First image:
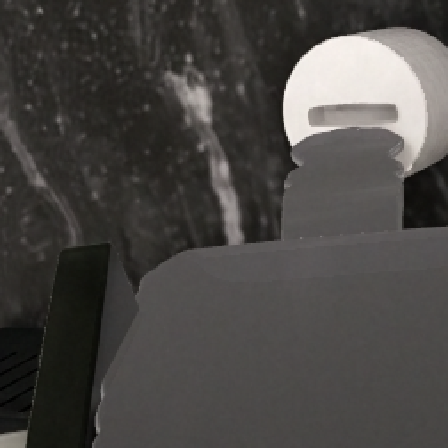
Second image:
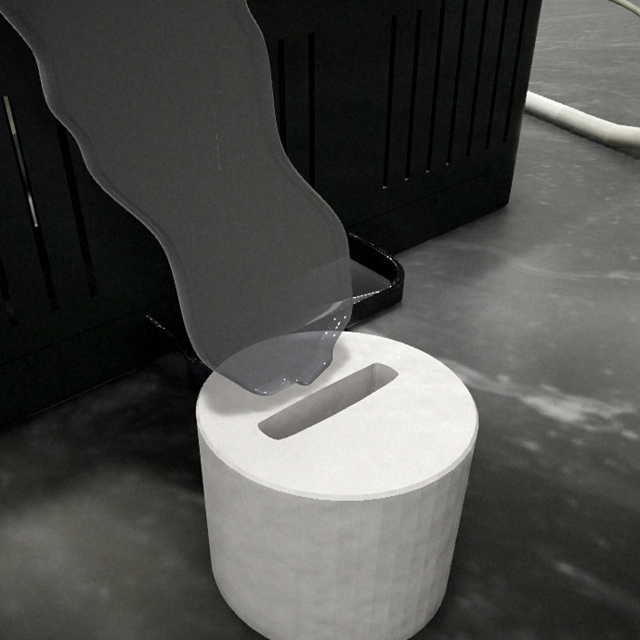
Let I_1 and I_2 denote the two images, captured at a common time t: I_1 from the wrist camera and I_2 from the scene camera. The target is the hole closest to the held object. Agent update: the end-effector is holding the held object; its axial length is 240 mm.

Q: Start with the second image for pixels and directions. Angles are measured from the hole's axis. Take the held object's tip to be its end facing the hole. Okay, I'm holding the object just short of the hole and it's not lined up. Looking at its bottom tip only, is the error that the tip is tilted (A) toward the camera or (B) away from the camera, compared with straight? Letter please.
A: B
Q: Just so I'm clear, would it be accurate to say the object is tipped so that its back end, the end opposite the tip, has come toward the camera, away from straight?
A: Yes
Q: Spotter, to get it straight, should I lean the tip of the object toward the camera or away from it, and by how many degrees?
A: Toward the camera, 14°
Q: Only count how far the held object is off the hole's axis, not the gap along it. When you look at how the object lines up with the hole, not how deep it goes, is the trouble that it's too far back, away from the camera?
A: Yes
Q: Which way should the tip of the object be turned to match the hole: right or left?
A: Left
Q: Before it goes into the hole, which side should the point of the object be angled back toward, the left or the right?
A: It should be angled back toward the left.
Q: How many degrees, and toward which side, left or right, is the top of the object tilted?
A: 19 degrees, left
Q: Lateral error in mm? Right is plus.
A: -2.5 mm
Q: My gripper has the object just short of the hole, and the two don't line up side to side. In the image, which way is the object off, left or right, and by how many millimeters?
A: Left, 2.5 mm
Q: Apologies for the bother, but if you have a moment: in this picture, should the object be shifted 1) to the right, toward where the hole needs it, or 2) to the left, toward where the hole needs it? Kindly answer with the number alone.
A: 1
